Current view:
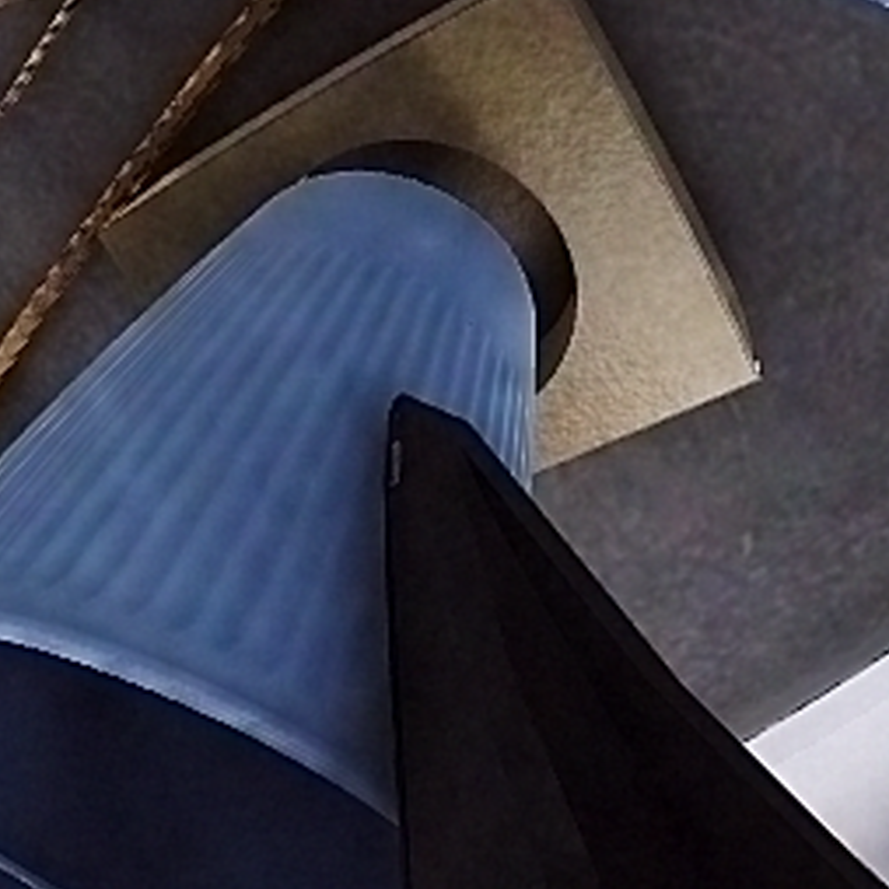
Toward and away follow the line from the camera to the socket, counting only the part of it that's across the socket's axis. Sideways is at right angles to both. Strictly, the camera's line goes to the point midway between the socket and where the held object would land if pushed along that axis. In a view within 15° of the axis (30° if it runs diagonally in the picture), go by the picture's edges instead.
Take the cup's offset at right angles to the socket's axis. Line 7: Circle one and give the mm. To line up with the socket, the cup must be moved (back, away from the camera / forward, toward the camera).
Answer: Back, away from the camera, 4.3 mm
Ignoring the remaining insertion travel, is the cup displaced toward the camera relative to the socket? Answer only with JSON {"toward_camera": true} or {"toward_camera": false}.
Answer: {"toward_camera": true}
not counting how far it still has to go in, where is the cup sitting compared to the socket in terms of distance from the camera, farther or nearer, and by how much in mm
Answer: nearer, 4.3 mm
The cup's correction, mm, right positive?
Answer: 4.9 mm
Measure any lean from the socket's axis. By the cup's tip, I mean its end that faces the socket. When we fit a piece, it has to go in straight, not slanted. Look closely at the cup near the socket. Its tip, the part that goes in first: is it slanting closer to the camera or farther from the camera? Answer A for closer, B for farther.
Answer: A
